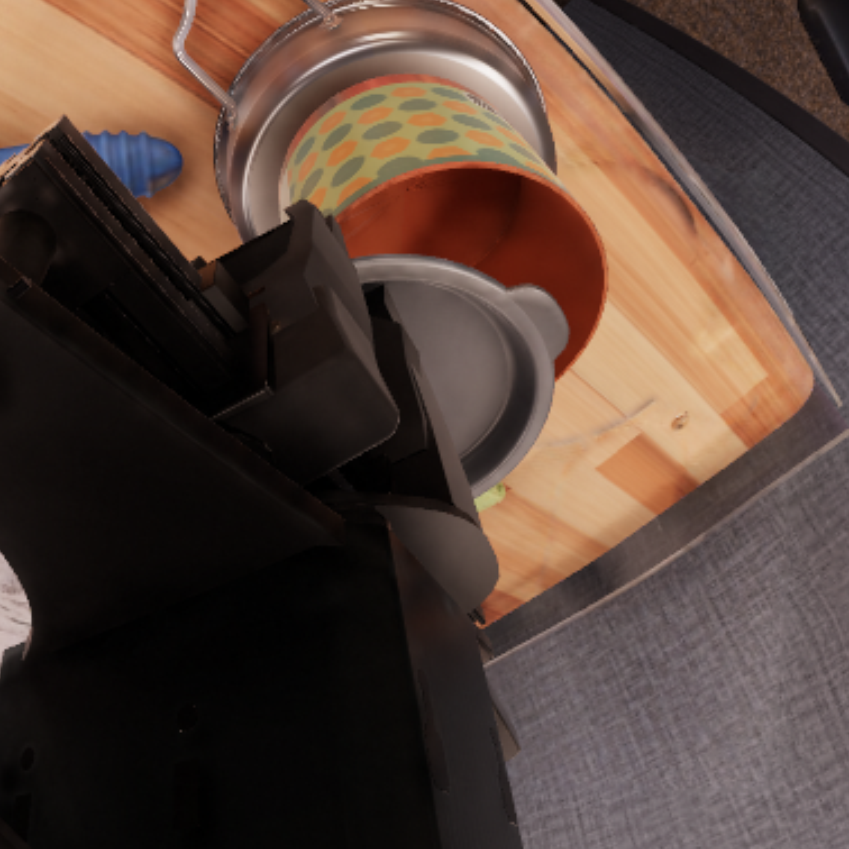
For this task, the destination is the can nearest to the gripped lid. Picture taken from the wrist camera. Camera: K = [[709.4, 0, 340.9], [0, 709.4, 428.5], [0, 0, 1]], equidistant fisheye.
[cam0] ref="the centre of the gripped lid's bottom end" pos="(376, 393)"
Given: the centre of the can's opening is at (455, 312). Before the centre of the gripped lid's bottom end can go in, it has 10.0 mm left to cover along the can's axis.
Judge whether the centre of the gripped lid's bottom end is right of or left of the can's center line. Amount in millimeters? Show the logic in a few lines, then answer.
Leading end at (376, 393), can at (455, 312)
Gap along the axis ≈ 10.0 mm
Pushed straight in, it lands at (369, 360)
Its miss has a component of 95.9 px left
Scale that way ≈ 5.12 px/mm
Offset = 95.9 / 5.12 = 18.7 mm
Answer: 18.7 mm left
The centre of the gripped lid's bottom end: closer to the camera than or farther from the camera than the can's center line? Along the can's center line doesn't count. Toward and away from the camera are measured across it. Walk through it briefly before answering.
Leading end at (376, 393), can at (455, 312)
Gap along the axis ≈ 10.0 mm
Pushed straight in, it lands at (369, 360)
Its miss has a component of 22.9 px farther from the camera
Scale that way ≈ 4.01 px/mm
Offset = 22.9 / 4.01 = 5.7 mm
Answer: Farther
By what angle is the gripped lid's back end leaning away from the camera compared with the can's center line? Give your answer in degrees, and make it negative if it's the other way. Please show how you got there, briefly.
Leading end at (376, 393)
10 mm back along its center line: (384, 430)
If it were straight, that would be at (383, 431)
The difference has a component of 0.7 px closer to the camera
At about 3.97 px/mm, that's 0.7 / 3.97 = 0.2 mm
Its back end leans asin(0.2 / 10) = 1° that way, so its leading end points farther from the camera
Answer: -1
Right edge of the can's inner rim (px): (604, 273)
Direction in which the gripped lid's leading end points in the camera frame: [-0.10, -0.68, 0.72]
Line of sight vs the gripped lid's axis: 41 degrees
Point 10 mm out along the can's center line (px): (467, 344)
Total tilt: 1 degree
